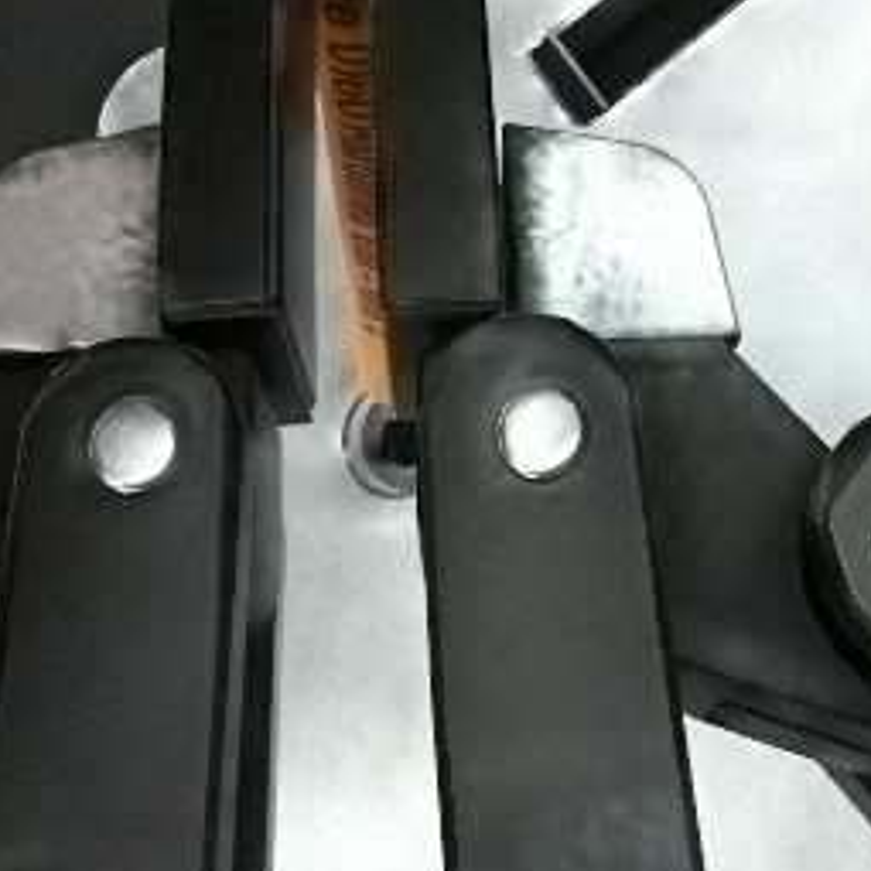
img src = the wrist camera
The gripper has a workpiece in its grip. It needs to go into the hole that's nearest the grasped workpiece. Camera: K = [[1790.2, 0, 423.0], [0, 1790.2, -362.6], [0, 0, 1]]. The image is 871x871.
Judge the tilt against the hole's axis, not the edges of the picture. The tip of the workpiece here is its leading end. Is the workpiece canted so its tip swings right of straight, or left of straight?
Left
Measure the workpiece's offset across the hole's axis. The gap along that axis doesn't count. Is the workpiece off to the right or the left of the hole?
It's off to the right.
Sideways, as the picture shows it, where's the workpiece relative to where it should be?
Too far right
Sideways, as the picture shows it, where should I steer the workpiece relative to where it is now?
Further left
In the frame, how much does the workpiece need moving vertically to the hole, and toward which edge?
4.2 mm, toward the bottom edge
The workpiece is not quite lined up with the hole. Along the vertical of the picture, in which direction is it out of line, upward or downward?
Upward
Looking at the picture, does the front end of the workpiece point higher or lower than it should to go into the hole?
lower
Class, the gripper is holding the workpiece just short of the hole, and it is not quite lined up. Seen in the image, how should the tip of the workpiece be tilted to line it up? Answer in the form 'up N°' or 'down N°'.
up 17.4°
